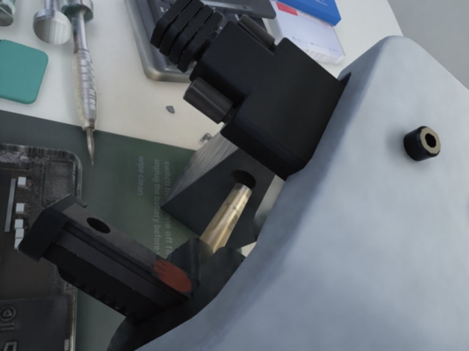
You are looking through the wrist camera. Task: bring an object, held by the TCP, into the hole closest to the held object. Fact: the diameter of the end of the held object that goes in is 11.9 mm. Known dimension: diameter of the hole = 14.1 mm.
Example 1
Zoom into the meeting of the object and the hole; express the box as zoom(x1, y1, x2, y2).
zoom(160, 130, 300, 270)
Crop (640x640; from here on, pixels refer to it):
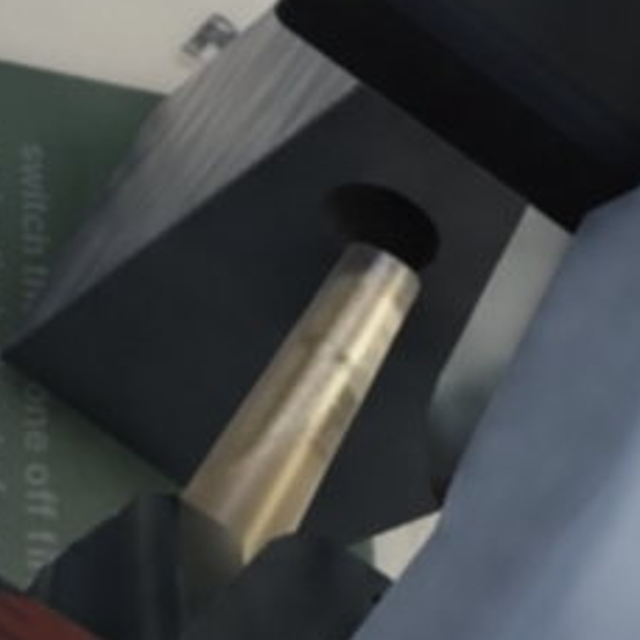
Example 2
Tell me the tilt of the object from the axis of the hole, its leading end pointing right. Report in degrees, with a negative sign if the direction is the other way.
5
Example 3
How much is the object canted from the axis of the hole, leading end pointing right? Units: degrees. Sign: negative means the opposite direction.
5
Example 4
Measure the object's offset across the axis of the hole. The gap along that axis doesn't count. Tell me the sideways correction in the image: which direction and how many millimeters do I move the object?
Left, 2.3 mm
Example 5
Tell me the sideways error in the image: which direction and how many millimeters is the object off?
Right, 2.3 mm
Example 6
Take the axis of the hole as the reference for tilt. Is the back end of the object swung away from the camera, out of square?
Yes
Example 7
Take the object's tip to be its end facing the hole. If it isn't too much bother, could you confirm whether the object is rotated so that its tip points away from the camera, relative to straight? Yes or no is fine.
No
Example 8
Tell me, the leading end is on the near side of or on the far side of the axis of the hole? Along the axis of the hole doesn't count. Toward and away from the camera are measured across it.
far side
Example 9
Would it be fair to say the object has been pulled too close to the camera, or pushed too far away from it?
pushed
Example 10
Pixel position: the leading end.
x=385, y=264
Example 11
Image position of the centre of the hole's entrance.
x=379, y=228
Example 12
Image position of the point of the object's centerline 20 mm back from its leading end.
x=294, y=418
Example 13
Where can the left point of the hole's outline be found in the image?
x=321, y=201
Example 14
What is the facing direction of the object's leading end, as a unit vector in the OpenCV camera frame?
[0.49, -0.81, 0.31]
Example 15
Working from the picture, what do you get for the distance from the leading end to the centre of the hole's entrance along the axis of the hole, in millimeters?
2.6
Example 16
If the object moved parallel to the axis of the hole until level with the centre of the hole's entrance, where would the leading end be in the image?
x=393, y=247
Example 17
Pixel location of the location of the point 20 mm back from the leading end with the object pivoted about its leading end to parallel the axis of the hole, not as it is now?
x=320, y=405
